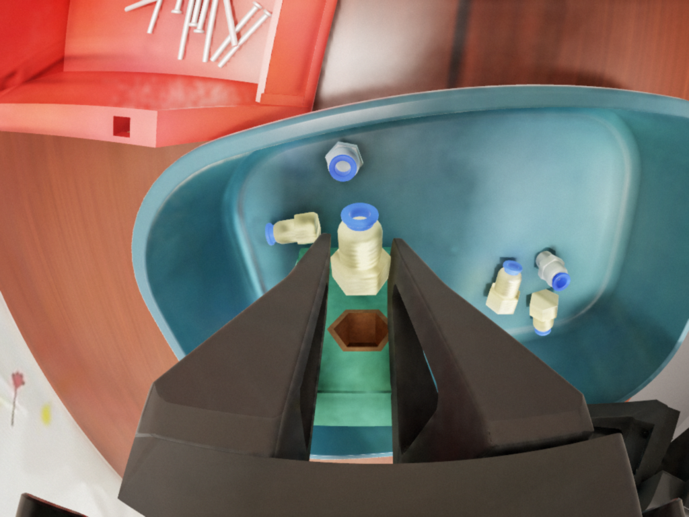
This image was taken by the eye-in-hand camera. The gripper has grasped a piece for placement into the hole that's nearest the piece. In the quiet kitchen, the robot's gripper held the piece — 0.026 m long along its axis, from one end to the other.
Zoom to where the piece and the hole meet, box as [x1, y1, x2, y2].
[240, 100, 500, 360]
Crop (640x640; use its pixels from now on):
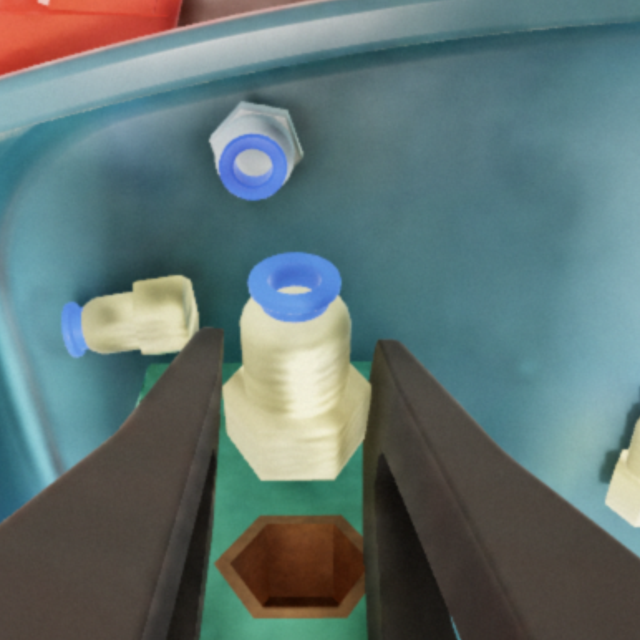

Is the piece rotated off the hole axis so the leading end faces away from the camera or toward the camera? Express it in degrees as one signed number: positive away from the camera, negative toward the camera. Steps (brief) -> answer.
If it were straight, the piece would be seen about 56° from end-on
It's seen about 44° from end-on
Its rear end leans 56 - 44 = 12° toward the camera, so its leading end points away from the camera
Final answer: +12

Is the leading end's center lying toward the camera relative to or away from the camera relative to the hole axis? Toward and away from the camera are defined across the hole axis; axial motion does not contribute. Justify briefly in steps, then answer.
Leading end at (297, 436), hole at (300, 563)
Gap along the axis ≈ 19.6 mm
Pushed straight in, it lands at (299, 546)
Its miss has a component of 16.9 px away from the camera
Scale that way ≈ 4.6 px/mm
Offset = 16.9 / 4.6 = 3.7 mm
Final answer: Away

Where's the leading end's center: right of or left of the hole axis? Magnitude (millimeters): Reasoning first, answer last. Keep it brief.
Leading end at (297, 436), hole at (300, 563)
Gap along the axis ≈ 19.6 mm
Pushed straight in, it lands at (299, 546)
Its miss has a component of 1.3 px left
Scale that way ≈ 6.91 px/mm
Offset = 1.3 / 6.91 = 0.2 mm
Final answer: Left, 0.2 mm

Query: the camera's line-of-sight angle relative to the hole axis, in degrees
47 degrees

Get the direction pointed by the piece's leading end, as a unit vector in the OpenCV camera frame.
[0.05, 0.73, 0.68]
